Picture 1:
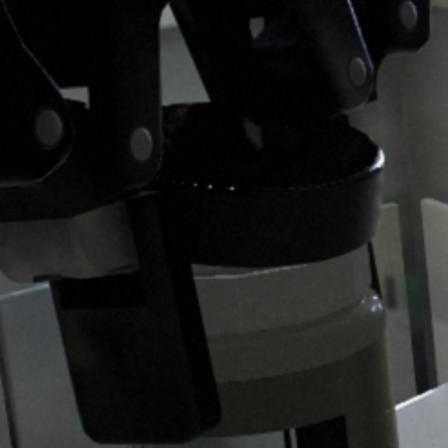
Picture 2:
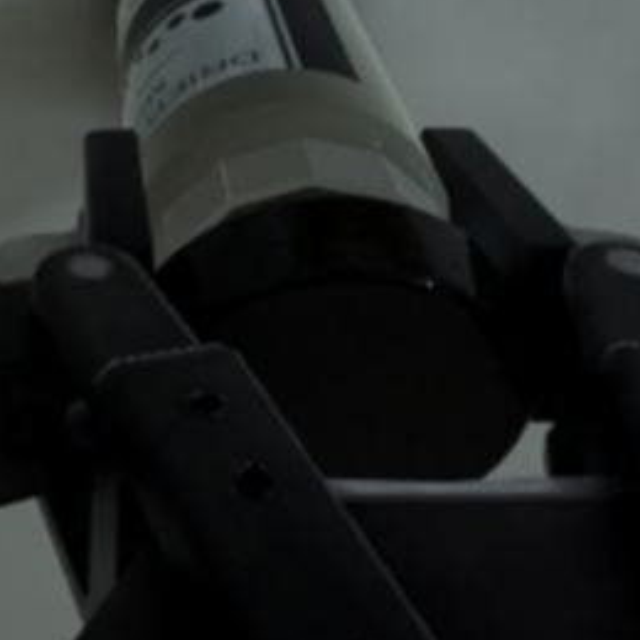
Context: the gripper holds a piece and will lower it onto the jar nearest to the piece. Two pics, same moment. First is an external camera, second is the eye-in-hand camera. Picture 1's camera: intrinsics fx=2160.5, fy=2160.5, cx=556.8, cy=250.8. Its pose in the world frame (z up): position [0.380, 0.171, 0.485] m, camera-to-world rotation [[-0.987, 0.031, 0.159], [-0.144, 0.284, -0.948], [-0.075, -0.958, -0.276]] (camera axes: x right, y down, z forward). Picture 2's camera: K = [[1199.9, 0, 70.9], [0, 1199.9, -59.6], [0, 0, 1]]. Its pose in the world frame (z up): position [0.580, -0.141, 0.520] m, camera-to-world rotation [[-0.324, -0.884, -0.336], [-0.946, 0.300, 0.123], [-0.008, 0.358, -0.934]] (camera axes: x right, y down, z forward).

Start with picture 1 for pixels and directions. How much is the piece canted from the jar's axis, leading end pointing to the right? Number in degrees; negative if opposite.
-9
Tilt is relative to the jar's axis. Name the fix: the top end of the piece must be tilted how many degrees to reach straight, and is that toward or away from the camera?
6 degrees away from the camera
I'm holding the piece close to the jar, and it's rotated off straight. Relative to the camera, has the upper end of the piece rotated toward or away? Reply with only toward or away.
toward
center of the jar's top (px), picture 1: [240, 242]
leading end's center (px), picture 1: [233, 216]
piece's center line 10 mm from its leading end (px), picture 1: [237, 154]
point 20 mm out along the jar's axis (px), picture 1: [224, 115]
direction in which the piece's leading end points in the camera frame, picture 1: [-0.10, 0.94, 0.34]
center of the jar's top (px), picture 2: [310, 312]
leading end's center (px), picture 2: [315, 333]
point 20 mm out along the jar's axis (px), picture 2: [343, 434]
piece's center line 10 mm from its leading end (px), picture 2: [331, 404]
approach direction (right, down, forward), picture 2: [0.01, -0.36, 0.93]
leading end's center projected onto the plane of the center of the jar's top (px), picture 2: [309, 310]
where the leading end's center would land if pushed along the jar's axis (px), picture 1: [237, 242]
